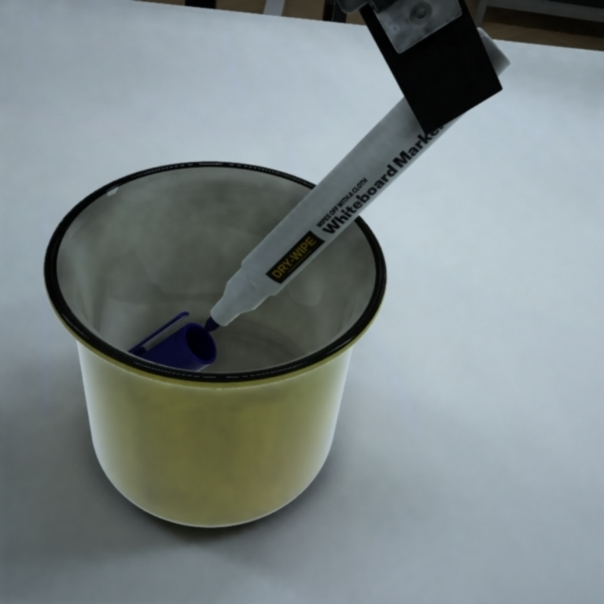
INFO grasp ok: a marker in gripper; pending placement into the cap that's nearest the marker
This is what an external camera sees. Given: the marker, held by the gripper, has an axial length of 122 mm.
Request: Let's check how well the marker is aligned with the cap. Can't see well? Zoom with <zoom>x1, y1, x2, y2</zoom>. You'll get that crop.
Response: <zoom>160, 270, 300, 410</zoom>
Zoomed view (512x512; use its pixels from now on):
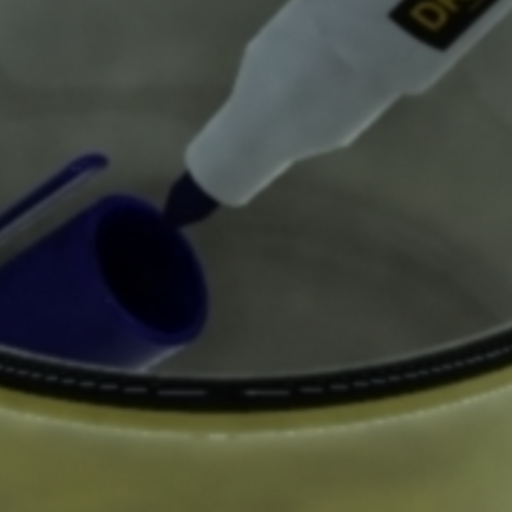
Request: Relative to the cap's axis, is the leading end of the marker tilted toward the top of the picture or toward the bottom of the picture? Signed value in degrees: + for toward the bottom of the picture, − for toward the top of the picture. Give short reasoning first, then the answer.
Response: Leading end at (167, 223)
30 mm back along its center line: (377, 15)
If it were straight, that would be at (410, 69)
The difference has a component of 63.2 px toward the top of the picture
At about 11.67 px/mm, that's 63.2 / 11.67 = 5.4 mm
Its back end leans asin(5.4 / 30) = 10° that way, so its leading end points toward the bottom of the picture
=> 10
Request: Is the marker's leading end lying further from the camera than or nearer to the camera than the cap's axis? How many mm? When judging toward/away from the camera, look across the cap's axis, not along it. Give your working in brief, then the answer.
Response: Leading end at (167, 223), cap at (149, 268)
Gap along the axis ≈ 4.6 mm
Pushed straight in, it lands at (132, 245)
Its miss has a component of 1.8 px nearer to the camera
Scale that way ≈ 6.55 px/mm
Offset = 1.8 / 6.55 = 0.3 mm
=> Nearer, 0.3 mm
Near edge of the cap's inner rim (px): (111, 292)
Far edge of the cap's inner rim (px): (184, 245)
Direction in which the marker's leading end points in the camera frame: [-0.67, 0.61, 0.42]
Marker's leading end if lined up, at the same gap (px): (184, 246)
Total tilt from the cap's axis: 11 deg
